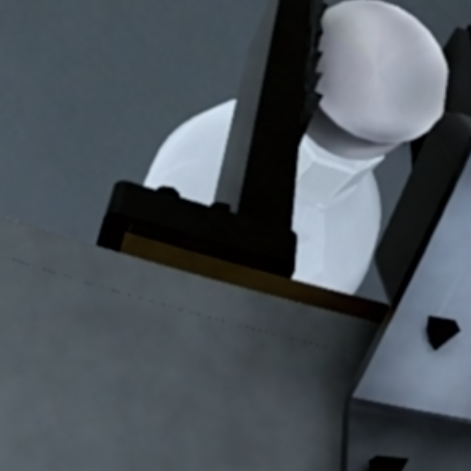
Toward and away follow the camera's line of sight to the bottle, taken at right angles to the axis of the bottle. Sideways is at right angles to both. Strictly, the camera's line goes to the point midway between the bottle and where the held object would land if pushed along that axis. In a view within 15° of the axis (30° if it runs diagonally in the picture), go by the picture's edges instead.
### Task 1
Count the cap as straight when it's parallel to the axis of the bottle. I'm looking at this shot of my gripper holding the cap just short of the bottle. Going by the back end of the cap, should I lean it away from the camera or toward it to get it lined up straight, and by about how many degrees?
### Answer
Away from the camera, 11.2°
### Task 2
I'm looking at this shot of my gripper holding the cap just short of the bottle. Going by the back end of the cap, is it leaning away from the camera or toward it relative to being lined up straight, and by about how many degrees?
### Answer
Toward the camera, 11.2°
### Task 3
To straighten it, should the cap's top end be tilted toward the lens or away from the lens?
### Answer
Away from the lens, 11.2 degrees.
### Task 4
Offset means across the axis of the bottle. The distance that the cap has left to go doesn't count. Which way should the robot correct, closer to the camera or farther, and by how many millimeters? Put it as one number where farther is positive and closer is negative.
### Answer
-5 mm
